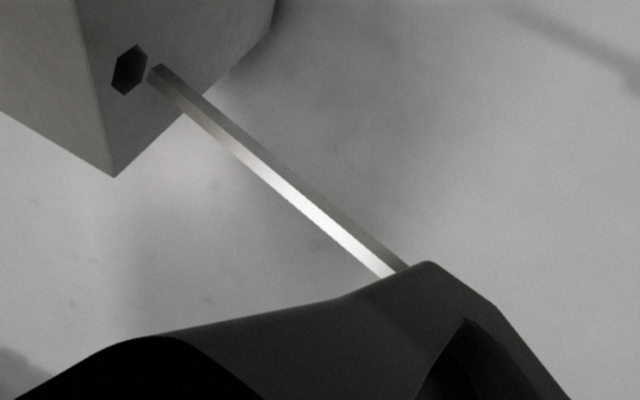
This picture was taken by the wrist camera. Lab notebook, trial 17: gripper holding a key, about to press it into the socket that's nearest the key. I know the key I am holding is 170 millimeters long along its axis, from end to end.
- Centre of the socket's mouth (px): [130, 70]
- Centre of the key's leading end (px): [157, 74]
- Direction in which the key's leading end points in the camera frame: [-0.76, -0.63, 0.18]
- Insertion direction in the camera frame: [-0.86, -0.51, 0.02]
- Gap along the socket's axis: 6 mm
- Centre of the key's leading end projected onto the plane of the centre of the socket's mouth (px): [130, 59]
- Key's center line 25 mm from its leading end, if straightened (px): [270, 141]
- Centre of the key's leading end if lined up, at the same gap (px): [156, 86]
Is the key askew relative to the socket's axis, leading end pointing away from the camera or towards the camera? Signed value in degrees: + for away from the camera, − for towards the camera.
9.8
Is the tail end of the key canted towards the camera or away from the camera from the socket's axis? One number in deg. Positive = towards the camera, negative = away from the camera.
9.8
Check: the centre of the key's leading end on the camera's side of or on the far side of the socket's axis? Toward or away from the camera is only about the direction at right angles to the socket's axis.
Camera's side
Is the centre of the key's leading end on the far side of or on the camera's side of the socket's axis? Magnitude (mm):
2 mm to the camera's side
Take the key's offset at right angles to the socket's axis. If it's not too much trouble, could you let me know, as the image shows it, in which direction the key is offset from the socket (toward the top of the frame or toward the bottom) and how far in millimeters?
Toward the top of the frame, 2 mm
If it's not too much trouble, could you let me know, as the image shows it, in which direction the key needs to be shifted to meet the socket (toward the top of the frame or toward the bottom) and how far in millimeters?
Toward the bottom of the frame, 2 mm
